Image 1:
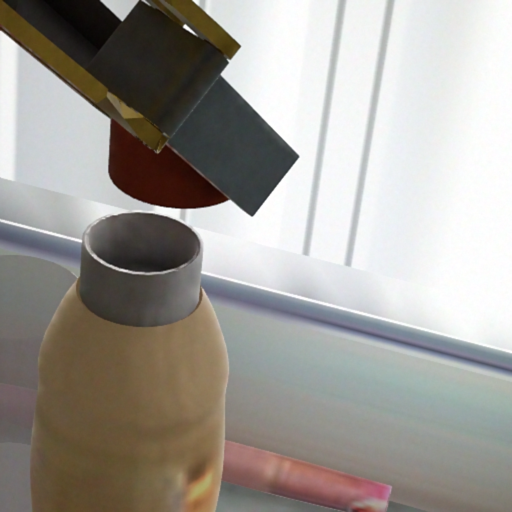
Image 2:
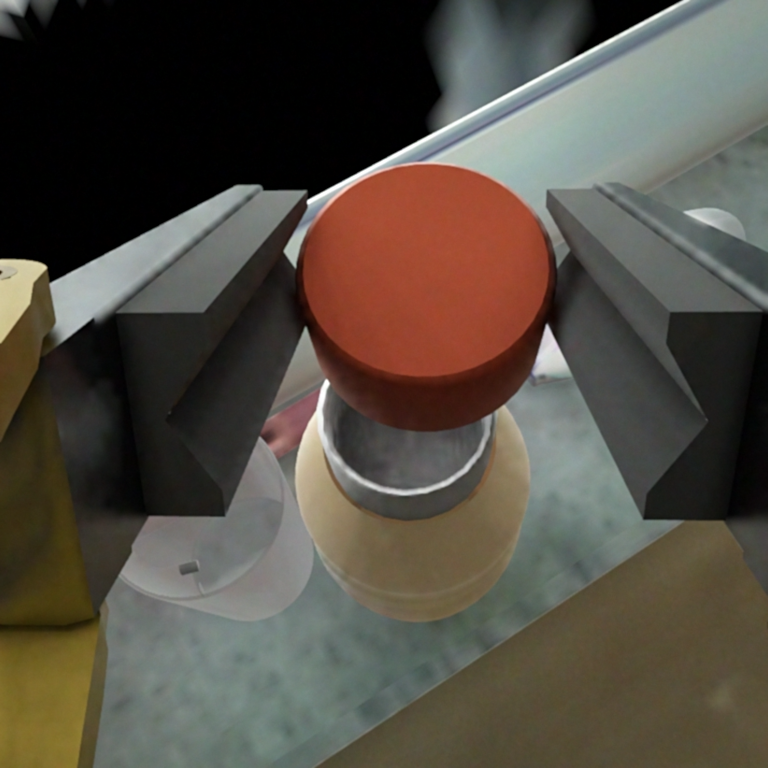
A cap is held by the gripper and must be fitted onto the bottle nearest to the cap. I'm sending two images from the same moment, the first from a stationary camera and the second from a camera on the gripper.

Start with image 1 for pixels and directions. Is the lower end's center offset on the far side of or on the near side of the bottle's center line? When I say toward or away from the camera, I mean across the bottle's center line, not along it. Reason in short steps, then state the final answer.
Image 1: lower end at (177, 172), bottle at (143, 241)
Image 2: lower end at (426, 323), bottle at (406, 411)
Let g be the gap along the axis, d the offset away from image 1's camera, and s the offset to the right in image 1
s ≈ 8.3 mm
In image 1 it looks 20.6 mm out along the axis: 0.84 g + 0.55 d - 0.01 s = 20.6
In image 2 it looks 4.5 mm across the axis (right is positive): -0.72 d + 0.69 s = 4.5
Solving: g = 23.5 mm, d = 1.7 mm
So: far side
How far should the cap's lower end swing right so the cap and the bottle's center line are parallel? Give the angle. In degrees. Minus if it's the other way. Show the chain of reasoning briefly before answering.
Lower end at (177, 172)
10 mm back along its center line: (180, 142)
If it were straight, that would be at (180, 142)
The difference has a component of 0.3 px left
At about 3.53 px/mm, that's 0.3 / 3.53 = 0.1 mm
Its top leans asin(0.1 / 10) = 1° that way, so its lower end points right
So: -1
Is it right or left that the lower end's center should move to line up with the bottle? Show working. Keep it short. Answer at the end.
Lower end at (177, 172), bottle at (143, 241)
Gap along the axis ≈ 23.4 mm
Pushed straight on, it lands at (171, 240)
Its miss has a component of 28.4 px right
Scale that way ≈ 3.4 px/mm
Offset = 28.4 / 3.4 = 8.4 mm
So: left
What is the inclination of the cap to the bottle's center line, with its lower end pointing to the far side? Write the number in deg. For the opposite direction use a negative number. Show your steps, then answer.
If it were straight, the cap would be seen about 60° from end-on
It's seen about 60° from end-on
Its top leans 60 - 60 = 0°
So: 0
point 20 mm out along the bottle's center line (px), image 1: (147, 183)
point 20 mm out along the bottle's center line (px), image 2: (403, 371)
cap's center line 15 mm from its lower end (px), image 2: (425, 280)
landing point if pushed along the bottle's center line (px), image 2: (426, 376)
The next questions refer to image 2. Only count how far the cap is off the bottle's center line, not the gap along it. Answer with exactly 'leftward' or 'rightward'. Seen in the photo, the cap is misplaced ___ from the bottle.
rightward
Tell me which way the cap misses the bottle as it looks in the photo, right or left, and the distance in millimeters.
Right, 4.2 millimeters
